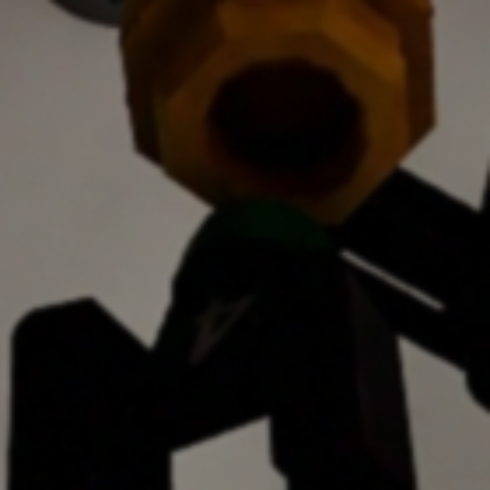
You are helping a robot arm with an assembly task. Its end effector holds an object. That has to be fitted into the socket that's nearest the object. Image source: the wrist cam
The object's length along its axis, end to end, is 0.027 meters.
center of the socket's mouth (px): (282, 134)
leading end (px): (265, 257)
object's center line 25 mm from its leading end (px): (226, 385)
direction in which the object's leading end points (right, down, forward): [0.11, -0.33, 0.94]
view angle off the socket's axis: 29.5°
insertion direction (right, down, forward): [-0.04, -0.44, 0.90]
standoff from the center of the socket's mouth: 9.4 mm
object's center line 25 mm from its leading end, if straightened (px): (268, 412)
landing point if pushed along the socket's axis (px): (264, 210)
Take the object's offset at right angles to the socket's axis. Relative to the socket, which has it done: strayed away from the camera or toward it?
away
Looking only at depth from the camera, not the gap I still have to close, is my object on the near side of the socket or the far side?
It's on the far side.
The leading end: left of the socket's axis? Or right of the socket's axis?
left
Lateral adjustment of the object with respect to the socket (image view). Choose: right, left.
Right
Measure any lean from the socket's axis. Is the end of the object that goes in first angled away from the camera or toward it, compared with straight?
away
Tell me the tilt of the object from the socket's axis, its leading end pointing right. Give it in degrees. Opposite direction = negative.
8.6
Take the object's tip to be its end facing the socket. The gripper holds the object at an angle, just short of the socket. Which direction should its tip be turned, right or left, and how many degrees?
Left, 8.6 degrees
